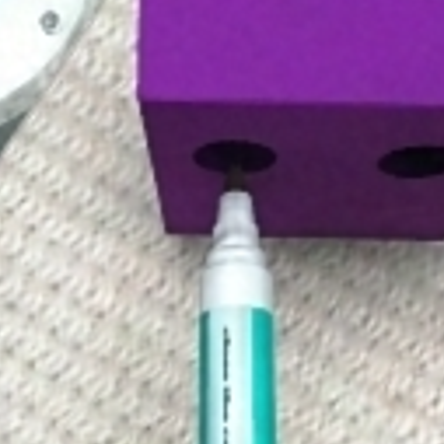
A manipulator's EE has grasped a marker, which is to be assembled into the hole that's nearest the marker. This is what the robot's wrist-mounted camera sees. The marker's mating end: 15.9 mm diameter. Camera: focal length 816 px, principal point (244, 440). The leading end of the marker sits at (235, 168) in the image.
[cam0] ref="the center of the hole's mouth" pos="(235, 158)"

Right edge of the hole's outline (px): (277, 158)
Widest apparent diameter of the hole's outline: 85 px
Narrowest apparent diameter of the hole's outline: 34 px
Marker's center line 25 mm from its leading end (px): (236, 271)
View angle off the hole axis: 68°
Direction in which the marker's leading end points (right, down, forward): [-0.01, -0.97, 0.24]
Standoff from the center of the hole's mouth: 1.7 mm
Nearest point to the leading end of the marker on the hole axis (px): (234, 165)
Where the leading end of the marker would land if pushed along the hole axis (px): (235, 161)

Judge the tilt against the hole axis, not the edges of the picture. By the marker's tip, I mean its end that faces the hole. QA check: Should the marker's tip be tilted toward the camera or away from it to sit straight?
The tip should be tilted 11° toward the camera.

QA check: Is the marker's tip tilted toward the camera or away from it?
The tip is tilted 11° away from the camera.

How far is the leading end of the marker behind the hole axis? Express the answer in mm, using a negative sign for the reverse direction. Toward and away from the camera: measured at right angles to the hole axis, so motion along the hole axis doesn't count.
1.7
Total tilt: 11°
